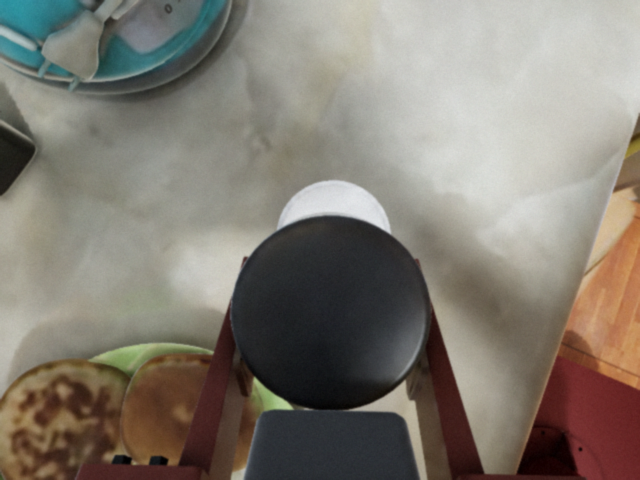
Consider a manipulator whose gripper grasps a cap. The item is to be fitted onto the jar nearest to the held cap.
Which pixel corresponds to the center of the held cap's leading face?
(329, 293)
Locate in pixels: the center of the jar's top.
(333, 235)
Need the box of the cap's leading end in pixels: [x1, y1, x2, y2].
[247, 211, 411, 372]
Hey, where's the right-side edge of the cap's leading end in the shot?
(411, 293)
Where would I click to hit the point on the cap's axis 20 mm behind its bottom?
(330, 314)
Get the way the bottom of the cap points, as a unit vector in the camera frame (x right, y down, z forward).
[0.01, -0.12, 0.99]
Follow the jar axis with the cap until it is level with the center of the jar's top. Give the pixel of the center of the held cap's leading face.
(329, 294)
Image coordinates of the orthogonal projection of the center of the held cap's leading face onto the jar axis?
(334, 226)
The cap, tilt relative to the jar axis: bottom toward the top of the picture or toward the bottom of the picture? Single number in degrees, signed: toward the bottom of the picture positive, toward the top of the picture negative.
-15.1
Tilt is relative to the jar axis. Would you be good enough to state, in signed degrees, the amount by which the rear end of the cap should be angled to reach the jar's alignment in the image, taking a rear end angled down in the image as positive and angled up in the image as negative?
-15.1°
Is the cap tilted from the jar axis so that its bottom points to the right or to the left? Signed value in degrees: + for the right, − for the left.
-0.4
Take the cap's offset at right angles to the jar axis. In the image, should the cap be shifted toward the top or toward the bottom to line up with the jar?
Toward the top
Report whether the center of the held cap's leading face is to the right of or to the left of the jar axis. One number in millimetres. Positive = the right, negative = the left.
-1.5
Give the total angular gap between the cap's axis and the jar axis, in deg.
15.1°
